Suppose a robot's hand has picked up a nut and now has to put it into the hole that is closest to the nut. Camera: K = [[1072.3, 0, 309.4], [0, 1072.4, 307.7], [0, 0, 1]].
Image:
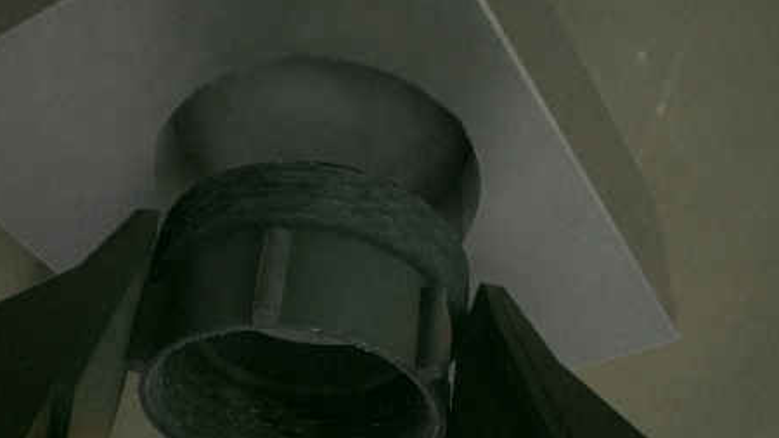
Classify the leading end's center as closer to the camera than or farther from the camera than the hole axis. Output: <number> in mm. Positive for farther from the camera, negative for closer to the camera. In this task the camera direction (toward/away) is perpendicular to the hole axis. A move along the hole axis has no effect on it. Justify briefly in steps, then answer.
Leading end at (311, 266), hole at (316, 190)
Gap along the axis ≈ 14.2 mm
Pushed straight in, it lands at (317, 211)
Its miss has a component of 20.4 px farther from the camera
Scale that way ≈ 3.8 px/mm
Offset = 20.4 / 3.8 = 5.4 mm
Answer: 5.4

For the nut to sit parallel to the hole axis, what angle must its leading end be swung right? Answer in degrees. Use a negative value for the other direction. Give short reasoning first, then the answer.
Leading end at (311, 266)
30 mm back along its center line: (291, 406)
If it were straight, that would be at (297, 401)
The difference has a component of 6.2 px left
At about 6.06 px/mm, that's 6.2 / 6.06 = 1.0 mm
Its rear end leans asin(1.0 / 30) = 2° that way, so its leading end points right
Answer: -2

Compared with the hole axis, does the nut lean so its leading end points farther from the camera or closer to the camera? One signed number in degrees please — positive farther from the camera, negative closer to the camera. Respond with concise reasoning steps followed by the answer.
If it were straight, the nut would be seen about 48° from end-on
It's seen about 51° from end-on
Its rear end leans 51 - 48 = 3° farther from the camera, so its leading end points closer to the camera
Answer: -3

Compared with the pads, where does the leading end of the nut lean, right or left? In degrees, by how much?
0 deg

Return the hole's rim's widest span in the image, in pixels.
328

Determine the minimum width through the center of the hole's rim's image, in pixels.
239

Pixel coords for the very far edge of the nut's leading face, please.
(302, 352)

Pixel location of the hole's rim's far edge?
(305, 298)

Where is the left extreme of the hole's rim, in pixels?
(150, 173)

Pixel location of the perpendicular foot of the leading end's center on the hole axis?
(310, 245)
